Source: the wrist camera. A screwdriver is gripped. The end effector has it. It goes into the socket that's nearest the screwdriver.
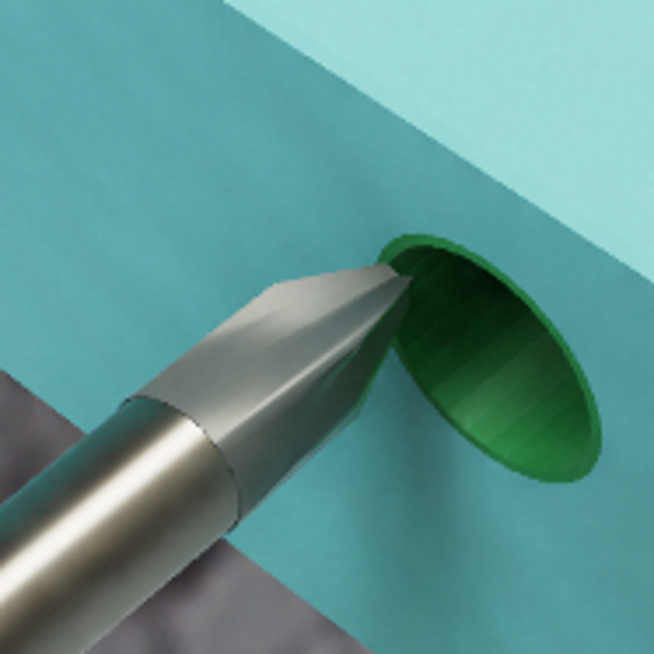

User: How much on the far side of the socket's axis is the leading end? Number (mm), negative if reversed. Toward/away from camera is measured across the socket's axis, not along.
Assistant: 0
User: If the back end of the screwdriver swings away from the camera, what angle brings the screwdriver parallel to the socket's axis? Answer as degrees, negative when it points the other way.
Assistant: 7
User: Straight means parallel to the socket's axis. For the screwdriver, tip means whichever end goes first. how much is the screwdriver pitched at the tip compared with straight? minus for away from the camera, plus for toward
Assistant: -7°
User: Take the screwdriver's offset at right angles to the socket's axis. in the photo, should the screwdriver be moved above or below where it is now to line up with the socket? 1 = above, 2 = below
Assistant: 2
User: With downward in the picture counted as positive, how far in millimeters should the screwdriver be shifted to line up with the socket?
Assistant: +4 mm
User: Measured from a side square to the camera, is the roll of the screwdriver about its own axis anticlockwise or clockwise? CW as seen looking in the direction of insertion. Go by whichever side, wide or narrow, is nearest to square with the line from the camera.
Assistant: anticlockwise
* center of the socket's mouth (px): (485, 360)
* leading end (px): (397, 282)
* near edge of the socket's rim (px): (539, 318)
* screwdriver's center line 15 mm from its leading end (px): (119, 514)
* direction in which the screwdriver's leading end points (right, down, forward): [0.73, -0.59, 0.35]
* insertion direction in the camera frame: [0.76, -0.61, 0.23]
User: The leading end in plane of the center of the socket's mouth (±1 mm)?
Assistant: yes
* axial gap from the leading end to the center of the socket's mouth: 1 mm
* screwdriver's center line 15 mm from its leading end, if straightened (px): (99, 527)
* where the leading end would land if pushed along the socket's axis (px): (410, 272)
